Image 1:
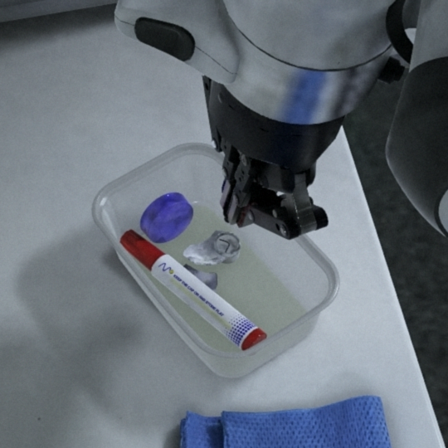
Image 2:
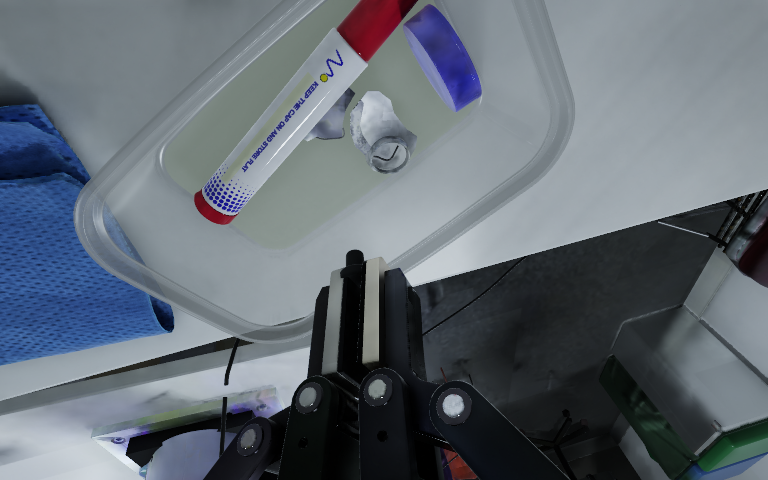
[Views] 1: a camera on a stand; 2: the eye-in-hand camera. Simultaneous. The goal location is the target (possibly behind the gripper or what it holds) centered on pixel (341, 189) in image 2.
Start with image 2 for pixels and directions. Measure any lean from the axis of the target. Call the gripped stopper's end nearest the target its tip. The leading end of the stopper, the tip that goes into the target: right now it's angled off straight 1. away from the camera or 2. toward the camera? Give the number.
2
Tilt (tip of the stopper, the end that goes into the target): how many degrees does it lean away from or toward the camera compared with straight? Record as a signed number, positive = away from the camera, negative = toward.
-11°
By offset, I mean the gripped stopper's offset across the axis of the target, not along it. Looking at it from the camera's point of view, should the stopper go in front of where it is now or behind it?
front
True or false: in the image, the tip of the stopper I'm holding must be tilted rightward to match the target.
False
